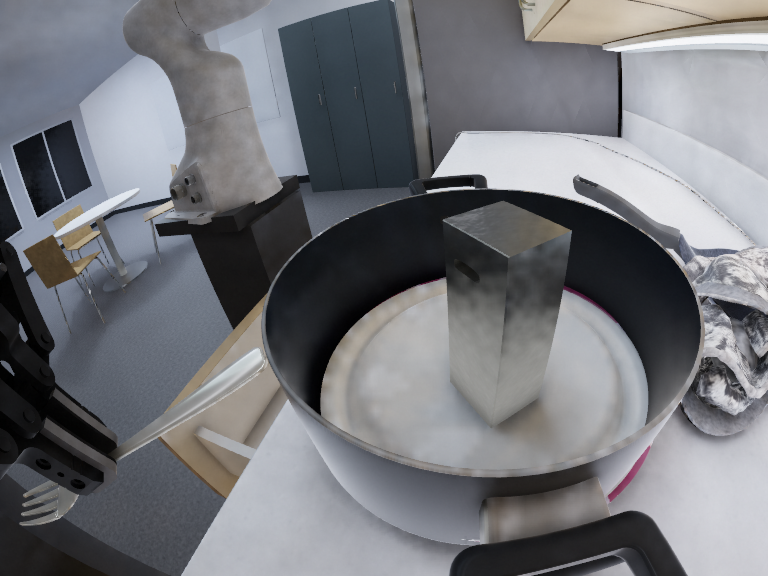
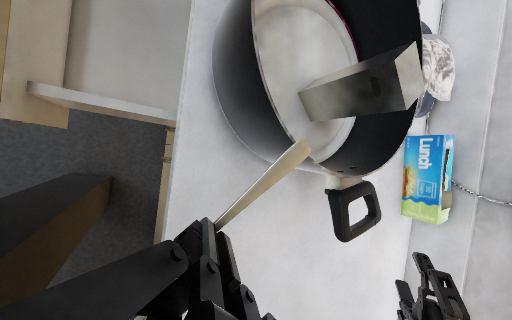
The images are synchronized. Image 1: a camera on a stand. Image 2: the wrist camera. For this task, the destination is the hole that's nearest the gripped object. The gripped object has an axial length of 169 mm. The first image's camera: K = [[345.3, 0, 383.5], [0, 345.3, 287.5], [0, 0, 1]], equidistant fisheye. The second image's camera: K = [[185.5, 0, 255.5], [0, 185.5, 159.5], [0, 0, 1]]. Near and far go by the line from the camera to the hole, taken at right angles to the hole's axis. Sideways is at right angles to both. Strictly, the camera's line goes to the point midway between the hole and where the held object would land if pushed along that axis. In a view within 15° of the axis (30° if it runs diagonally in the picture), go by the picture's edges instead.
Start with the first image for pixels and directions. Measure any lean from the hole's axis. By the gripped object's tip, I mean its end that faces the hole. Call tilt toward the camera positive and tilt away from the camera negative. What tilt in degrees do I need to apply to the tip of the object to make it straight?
-2°

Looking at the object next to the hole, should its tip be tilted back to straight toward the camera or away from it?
Its tip should be tilted back away from the camera.

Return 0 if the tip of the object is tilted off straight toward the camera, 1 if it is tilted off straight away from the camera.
0

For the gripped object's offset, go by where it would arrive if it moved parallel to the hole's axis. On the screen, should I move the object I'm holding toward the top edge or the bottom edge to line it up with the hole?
top

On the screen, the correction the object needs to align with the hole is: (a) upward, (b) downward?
(a) upward

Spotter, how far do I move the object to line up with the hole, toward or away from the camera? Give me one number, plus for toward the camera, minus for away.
+3.6 mm

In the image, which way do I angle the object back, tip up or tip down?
Tip down

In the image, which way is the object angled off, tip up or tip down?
Tip up

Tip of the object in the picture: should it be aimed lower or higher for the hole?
lower
